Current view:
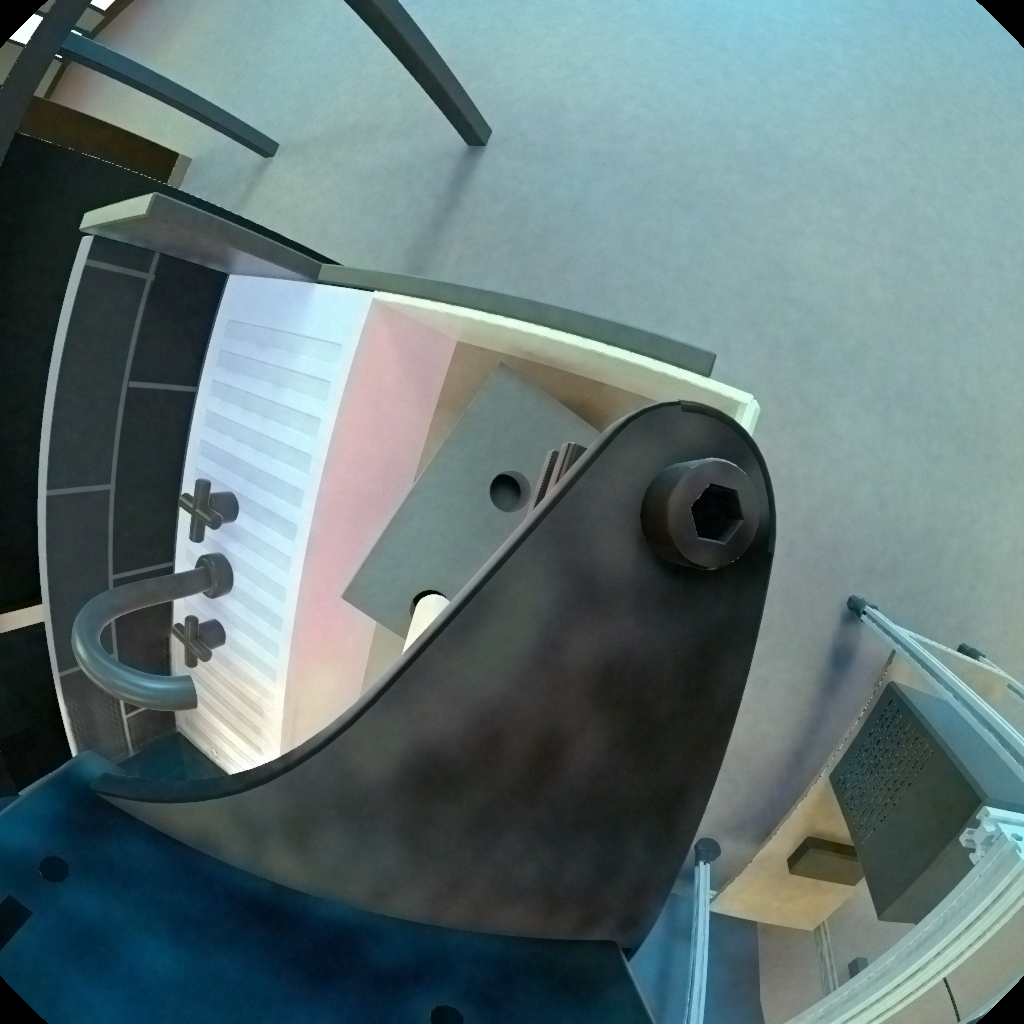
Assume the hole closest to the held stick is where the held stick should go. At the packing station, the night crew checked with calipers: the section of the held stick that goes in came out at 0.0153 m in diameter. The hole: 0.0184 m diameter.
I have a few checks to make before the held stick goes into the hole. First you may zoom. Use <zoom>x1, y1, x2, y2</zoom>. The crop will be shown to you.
<zoom>360, 530, 480, 650</zoom>
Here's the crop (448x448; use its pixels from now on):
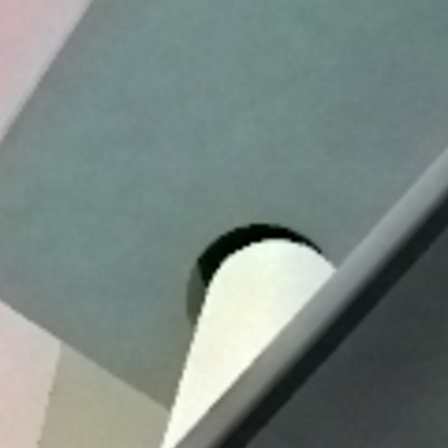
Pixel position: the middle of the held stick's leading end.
(277, 309)
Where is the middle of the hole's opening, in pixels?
(262, 299)
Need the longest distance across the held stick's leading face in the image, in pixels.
143 px
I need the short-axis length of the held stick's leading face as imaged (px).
138 px
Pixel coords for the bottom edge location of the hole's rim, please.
(265, 374)
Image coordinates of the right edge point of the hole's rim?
(340, 298)
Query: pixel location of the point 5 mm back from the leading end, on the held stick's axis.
(276, 320)
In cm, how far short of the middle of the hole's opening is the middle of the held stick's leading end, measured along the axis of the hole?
Can't tell exactly from nearly end-on: roughly 2.10 to 4.30 cm. A look from the side would help.
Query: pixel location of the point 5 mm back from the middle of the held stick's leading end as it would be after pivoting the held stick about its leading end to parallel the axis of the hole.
(276, 320)
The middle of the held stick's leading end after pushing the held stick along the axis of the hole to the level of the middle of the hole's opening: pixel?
(279, 263)
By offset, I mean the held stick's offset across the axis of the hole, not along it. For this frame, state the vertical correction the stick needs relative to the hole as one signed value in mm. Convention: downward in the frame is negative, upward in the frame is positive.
-4.3 mm
